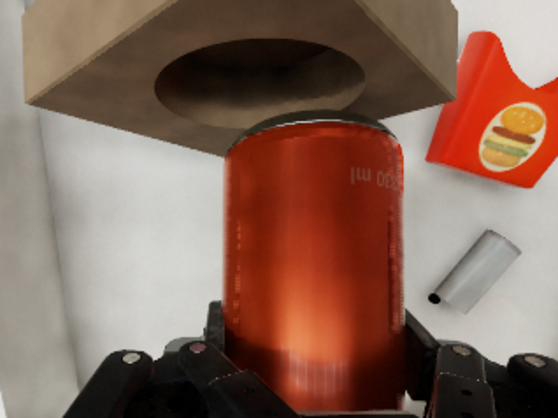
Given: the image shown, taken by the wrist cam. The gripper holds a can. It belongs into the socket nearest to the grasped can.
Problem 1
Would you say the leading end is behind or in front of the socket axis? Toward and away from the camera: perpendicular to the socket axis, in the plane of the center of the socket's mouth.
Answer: Behind
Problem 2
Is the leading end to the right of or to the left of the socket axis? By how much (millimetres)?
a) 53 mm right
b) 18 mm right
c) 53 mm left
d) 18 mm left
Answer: b
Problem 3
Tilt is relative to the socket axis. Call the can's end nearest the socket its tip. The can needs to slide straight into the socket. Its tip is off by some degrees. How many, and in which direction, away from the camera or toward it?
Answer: 4.5 degrees, away from the camera.
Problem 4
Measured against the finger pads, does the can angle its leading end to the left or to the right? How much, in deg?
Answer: 0.7 degrees left
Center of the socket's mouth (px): (258, 94)
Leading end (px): (309, 139)
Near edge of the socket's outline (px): (248, 38)
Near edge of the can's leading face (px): (314, 106)
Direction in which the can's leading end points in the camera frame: [0.00, -1.00, 0.03]
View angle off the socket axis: 67.8 degrees
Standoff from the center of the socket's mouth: 8 mm
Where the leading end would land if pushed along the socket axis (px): (309, 118)
